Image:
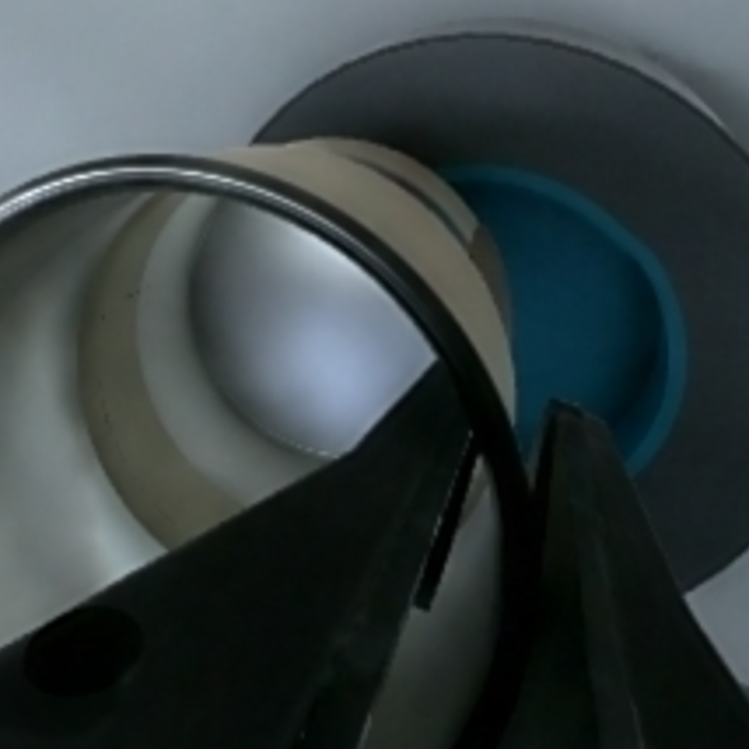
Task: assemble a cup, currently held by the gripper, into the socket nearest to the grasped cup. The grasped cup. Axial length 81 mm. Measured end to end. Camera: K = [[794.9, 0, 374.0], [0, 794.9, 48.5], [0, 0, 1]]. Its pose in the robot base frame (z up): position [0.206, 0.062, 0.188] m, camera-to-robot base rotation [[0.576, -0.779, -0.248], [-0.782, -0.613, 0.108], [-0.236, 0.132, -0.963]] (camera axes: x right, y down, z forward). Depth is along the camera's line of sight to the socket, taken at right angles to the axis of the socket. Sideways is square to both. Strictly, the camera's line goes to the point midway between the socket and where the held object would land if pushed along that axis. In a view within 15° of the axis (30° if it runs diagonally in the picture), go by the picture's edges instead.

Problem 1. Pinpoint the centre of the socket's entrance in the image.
(484, 343)

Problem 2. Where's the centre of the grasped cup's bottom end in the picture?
(339, 300)

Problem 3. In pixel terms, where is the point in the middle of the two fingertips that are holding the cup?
(527, 377)

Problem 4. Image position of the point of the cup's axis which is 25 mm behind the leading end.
(305, 343)

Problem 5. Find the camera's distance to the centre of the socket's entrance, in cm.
17.5 cm

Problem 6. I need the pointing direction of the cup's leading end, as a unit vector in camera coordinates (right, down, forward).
[0.20, 0.01, 0.98]

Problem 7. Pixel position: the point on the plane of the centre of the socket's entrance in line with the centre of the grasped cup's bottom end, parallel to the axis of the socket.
(346, 289)

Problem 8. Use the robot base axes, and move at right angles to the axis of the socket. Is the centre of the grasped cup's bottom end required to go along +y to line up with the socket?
No

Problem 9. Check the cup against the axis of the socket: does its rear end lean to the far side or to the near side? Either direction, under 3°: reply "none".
Near side

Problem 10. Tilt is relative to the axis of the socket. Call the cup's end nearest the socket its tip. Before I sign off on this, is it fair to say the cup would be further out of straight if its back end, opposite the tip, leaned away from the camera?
No

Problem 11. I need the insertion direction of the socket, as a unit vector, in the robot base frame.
[0.00, 0.00, -1.00]

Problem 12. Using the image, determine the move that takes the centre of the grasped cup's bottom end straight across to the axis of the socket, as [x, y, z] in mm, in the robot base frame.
[10.4, -28.4, 0.0]

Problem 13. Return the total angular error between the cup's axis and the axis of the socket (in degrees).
8
